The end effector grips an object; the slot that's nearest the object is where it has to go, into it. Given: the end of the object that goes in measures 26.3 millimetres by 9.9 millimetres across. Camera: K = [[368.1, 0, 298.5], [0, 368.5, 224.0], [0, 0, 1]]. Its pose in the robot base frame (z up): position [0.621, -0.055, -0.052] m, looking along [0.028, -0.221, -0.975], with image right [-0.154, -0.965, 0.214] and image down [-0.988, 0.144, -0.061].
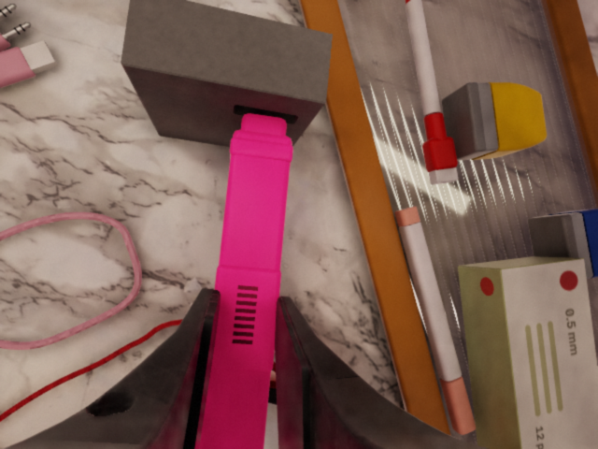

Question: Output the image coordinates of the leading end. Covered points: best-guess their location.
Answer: (265, 116)
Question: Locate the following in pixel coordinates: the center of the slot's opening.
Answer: (265, 114)
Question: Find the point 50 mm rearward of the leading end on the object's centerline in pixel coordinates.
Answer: (253, 231)
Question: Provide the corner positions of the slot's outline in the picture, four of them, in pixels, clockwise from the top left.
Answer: (234, 104), (299, 116), (294, 124), (232, 113)
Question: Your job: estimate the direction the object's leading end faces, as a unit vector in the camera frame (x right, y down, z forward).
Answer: [0.09, -0.99, 0.10]
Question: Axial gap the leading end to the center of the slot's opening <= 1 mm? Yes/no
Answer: Yes
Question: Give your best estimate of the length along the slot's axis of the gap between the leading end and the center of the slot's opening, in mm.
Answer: 0.1 mm
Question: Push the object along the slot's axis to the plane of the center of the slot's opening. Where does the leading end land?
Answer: (265, 116)
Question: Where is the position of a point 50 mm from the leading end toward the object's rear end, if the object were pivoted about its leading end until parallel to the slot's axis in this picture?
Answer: (252, 231)
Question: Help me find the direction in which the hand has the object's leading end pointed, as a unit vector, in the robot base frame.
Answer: [0.97, -0.25, -0.02]
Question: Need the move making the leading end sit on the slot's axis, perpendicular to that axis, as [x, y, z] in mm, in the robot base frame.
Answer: [0.0, 0.0, 1.8]
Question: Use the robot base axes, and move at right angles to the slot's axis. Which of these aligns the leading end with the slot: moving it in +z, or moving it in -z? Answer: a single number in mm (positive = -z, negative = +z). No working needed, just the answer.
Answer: -1.8
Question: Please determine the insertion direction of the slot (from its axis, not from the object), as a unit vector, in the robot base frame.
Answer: [0.97, -0.26, 0.00]
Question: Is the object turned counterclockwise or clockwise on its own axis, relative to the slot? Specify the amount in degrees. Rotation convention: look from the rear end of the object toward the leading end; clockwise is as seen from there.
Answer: Counterclockwise, 4°
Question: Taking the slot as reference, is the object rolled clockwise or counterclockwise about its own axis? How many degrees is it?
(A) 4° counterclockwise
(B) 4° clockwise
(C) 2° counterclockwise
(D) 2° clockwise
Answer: A
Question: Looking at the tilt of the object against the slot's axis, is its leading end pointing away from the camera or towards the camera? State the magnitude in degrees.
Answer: Away, 1°
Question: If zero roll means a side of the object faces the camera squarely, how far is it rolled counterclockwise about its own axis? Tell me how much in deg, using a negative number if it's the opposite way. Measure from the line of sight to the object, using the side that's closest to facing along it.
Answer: -1
